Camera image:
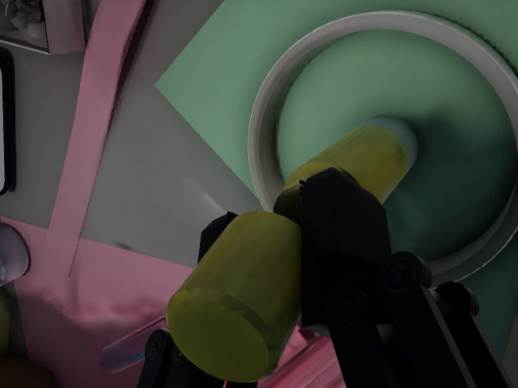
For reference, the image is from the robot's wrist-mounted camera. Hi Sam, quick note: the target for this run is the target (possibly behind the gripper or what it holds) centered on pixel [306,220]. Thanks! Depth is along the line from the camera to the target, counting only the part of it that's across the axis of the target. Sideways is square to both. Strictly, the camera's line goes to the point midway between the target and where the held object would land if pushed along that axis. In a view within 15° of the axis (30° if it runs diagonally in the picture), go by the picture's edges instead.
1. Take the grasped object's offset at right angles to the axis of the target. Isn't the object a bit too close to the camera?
No
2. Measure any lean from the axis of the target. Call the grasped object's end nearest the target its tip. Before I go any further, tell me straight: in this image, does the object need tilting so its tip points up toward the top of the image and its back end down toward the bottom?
No
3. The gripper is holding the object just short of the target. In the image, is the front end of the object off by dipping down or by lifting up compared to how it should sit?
up
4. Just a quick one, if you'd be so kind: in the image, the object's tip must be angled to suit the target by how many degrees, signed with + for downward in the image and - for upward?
+10°
